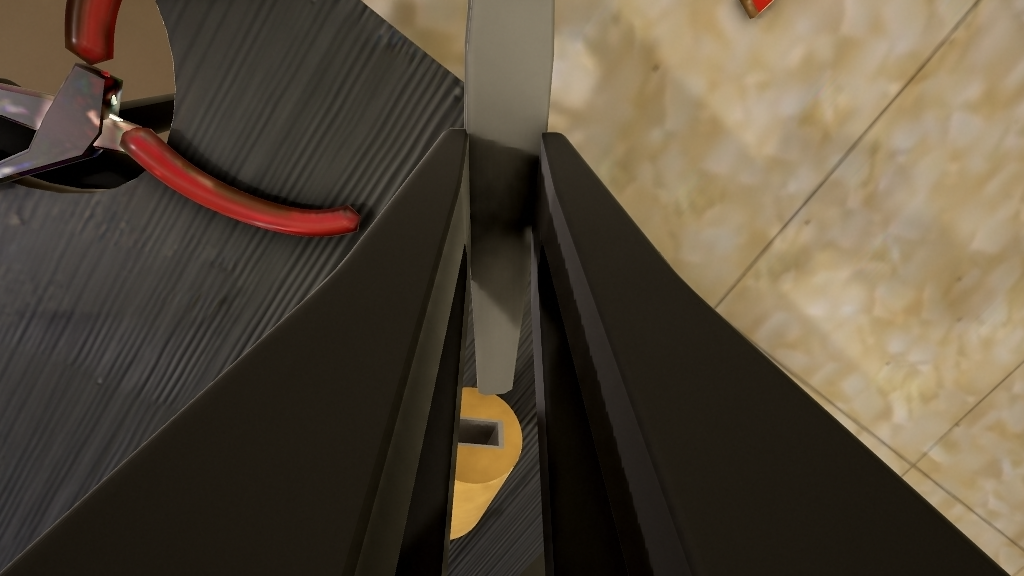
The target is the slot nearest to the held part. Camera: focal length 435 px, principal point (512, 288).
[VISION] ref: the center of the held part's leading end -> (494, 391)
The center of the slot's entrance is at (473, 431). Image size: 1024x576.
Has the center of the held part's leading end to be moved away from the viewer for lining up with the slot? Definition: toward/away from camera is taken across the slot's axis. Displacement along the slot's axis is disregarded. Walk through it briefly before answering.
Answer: Leading end at (494, 391), slot at (473, 431)
Gap along the axis ≈ 23.3 mm
Pushed straight in, it lands at (473, 437)
Its miss has a component of 5.4 px toward the viewer
Scale that way ≈ 3.42 px/mm
Offset = 5.4 / 3.42 = 1.6 mm
=> yes
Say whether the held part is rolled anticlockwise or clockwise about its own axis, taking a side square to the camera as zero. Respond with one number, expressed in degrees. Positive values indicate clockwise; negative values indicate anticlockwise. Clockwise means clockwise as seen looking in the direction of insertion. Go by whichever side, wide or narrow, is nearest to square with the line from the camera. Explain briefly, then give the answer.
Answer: Across its leading end, its midline runs from (477, 393) to (511, 389)
Square to the camera, that would run from (477, 390) to (511, 391)
So it's rolled about 10° anticlockwise
=> -10
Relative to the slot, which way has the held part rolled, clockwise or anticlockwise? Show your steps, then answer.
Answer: Across its leading end, its midline runs from (477, 393) to (511, 389)
Matched to the slot, that would run from (477, 391) to (511, 390)
So it's rolled about 7° anticlockwise
=> anticlockwise
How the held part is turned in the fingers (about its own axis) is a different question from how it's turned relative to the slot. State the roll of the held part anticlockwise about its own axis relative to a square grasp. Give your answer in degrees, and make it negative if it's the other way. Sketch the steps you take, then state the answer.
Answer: Across its leading end, its midline runs from (477, 393) to (511, 389)
Square in the fingers, that would run from (477, 390) to (511, 391)
So it's rolled about 8° anticlockwise
=> 8
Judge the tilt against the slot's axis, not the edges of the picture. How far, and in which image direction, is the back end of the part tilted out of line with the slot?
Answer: 12° to the left
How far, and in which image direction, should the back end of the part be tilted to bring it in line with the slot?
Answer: 12° to the right
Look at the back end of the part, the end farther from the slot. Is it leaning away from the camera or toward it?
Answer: Toward it
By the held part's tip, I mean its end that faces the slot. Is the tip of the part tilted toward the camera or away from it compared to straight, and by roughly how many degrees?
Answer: Away from the camera, 5°
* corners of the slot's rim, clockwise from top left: (448, 417), (498, 422), (498, 446), (446, 441)
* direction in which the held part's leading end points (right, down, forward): [-0.05, 0.72, 0.69]
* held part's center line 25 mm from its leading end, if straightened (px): (526, 321)
